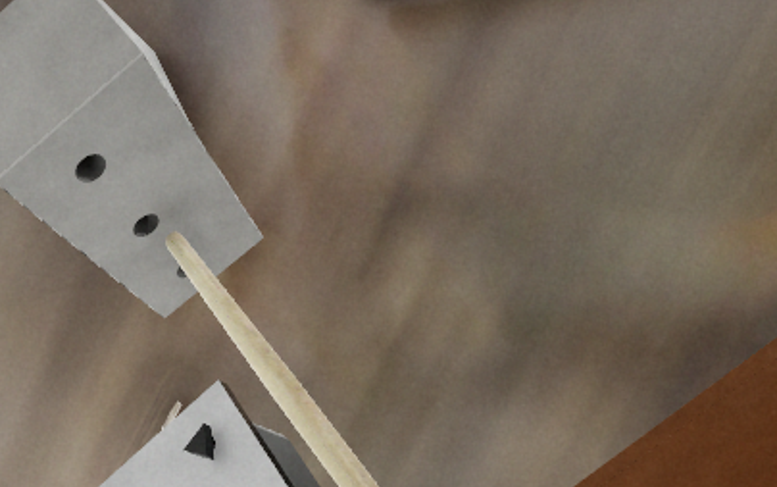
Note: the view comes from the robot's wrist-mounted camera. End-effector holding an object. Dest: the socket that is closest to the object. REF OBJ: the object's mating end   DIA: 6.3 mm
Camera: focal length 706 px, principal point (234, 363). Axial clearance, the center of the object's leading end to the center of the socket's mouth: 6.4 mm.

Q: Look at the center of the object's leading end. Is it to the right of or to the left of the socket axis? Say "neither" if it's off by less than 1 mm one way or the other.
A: Right

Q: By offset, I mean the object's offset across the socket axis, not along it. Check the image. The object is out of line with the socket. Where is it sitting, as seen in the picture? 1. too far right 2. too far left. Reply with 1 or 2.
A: 1

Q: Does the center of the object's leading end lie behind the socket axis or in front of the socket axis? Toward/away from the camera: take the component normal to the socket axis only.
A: Behind
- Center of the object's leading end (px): (170, 236)
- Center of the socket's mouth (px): (146, 225)
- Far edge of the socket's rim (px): (151, 232)
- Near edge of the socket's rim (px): (140, 218)
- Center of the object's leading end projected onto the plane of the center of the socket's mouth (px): (159, 221)
